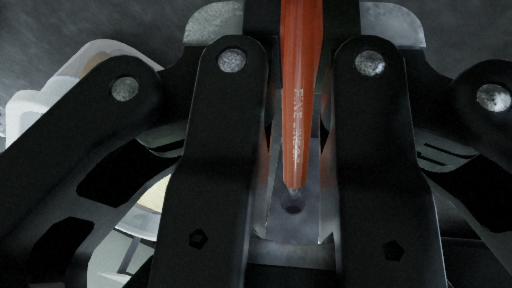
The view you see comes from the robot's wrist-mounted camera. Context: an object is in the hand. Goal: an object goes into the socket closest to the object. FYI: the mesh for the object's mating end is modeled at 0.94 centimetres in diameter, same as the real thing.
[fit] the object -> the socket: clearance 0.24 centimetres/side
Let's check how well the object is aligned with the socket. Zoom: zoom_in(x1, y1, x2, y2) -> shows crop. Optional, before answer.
zoom_in(250, 140, 350, 240)
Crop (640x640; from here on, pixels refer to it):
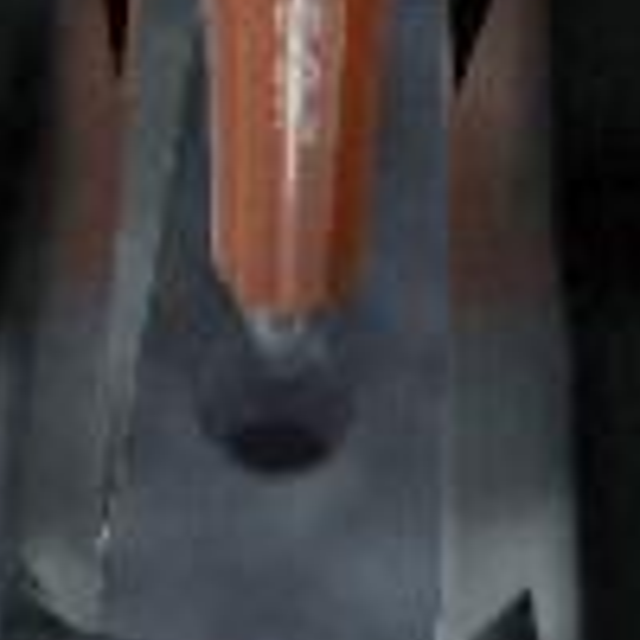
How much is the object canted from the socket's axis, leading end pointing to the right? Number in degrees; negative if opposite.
-0.5
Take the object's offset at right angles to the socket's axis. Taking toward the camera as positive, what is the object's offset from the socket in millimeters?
-1 mm
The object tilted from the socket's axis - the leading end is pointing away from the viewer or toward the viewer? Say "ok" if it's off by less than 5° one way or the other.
ok
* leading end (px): [282, 382]
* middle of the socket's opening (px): [273, 398]
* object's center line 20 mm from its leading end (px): [286, 264]
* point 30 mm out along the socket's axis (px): [275, 237]
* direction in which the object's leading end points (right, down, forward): [0.08, 0.61, 0.79]
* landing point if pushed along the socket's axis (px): [282, 387]
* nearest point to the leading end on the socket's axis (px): [274, 393]
